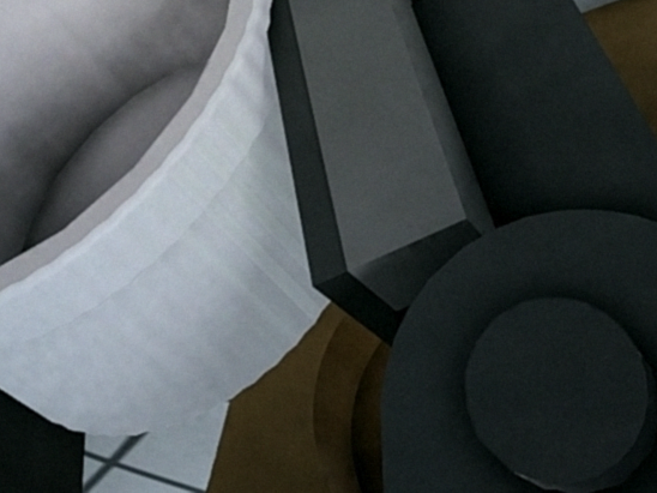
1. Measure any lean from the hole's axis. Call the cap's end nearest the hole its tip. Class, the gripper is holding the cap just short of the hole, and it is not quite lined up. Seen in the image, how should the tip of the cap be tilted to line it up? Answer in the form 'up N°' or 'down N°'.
up 6°
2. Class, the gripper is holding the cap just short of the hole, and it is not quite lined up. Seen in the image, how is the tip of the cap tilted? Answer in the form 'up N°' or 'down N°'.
down 6°
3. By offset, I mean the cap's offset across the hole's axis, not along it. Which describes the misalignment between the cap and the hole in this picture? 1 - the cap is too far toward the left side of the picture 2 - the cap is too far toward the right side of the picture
1
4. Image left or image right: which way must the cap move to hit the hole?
Image right
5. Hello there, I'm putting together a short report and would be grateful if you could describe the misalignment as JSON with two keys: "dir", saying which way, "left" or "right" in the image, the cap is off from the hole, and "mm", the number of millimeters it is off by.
{"dir": "left", "mm": 2}
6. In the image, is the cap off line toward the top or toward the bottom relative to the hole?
Toward the bottom
